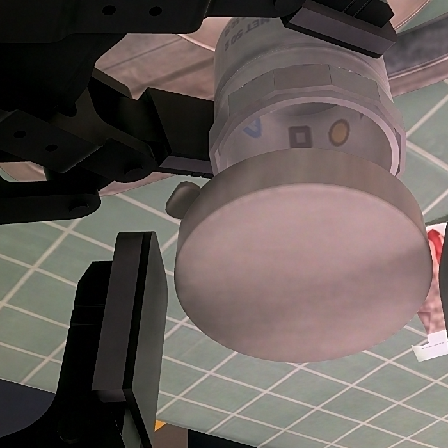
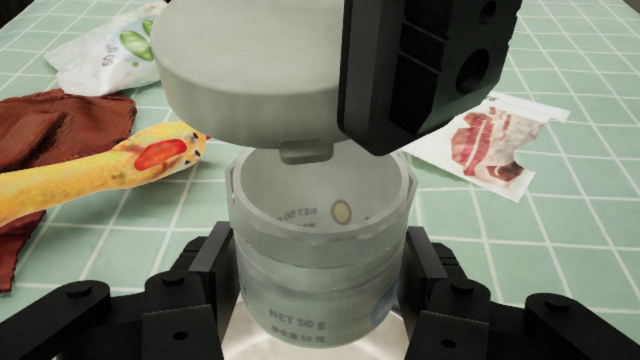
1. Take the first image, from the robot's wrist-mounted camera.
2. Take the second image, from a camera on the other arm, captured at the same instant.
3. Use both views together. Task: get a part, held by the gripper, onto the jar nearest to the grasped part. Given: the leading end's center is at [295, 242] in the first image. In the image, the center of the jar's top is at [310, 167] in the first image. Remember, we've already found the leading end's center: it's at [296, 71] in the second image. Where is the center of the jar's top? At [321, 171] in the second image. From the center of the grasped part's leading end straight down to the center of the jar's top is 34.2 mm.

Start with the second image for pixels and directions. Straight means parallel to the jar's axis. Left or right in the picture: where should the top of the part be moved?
Right
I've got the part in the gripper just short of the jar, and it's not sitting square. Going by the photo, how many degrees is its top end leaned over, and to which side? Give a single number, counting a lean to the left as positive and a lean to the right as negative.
4°
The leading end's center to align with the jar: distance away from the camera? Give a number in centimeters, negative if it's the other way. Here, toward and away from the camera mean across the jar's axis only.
1.14
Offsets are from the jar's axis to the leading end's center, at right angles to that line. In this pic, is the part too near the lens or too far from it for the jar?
Too near
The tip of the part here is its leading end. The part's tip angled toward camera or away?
away
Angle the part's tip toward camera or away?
toward
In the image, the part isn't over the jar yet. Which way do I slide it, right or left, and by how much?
Right, 5.9 mm
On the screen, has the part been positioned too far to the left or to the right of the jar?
It has been positioned too far to the left.
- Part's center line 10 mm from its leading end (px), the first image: [296, 276]
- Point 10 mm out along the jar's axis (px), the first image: [313, 195]
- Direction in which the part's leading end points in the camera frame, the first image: [-0.08, -0.68, 0.73]
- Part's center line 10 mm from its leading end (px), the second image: [291, 25]
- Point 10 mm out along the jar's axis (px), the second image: [322, 139]
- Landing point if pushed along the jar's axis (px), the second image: [297, 200]
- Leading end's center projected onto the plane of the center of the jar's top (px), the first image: [287, 134]
